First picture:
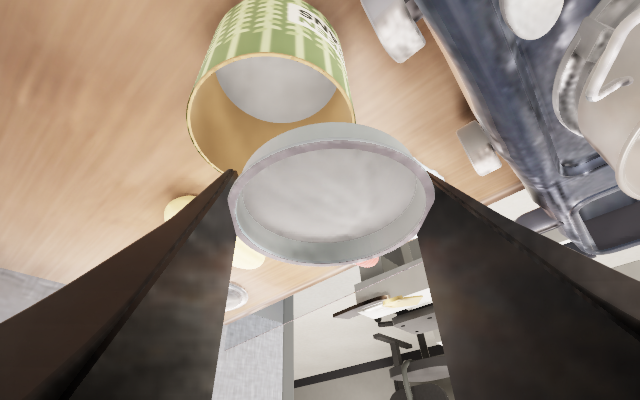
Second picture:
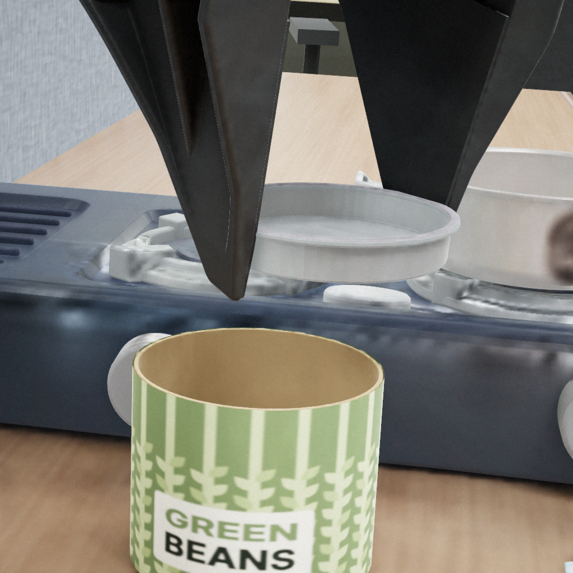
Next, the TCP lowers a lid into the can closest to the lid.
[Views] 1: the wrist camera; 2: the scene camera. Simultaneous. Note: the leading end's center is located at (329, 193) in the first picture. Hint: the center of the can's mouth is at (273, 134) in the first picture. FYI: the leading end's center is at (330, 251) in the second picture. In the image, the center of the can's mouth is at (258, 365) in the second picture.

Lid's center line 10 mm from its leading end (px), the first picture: (331, 217)
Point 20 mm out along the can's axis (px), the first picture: (271, 171)
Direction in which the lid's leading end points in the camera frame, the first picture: [-0.05, -0.78, 0.63]
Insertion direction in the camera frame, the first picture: [-0.06, -0.77, 0.64]
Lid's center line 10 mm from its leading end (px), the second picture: (332, 212)
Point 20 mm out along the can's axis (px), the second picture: (262, 288)
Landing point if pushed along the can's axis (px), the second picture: (323, 356)
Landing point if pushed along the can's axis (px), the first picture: (323, 139)
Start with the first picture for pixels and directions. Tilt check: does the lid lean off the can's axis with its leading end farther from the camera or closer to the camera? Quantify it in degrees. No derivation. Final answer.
Closer, 1°
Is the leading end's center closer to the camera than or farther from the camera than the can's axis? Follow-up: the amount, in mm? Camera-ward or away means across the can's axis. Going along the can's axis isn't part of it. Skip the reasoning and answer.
Farther, 2.7 mm
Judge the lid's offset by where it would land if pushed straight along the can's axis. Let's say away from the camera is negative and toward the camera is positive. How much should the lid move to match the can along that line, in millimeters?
+2.7 mm
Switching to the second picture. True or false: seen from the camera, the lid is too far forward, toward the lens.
False
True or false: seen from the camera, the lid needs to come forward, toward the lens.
True
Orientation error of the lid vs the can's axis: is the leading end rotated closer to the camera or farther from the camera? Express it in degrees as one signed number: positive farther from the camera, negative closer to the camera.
+1
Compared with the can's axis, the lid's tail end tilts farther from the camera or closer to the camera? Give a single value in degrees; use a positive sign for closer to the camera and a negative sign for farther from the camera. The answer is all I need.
+1
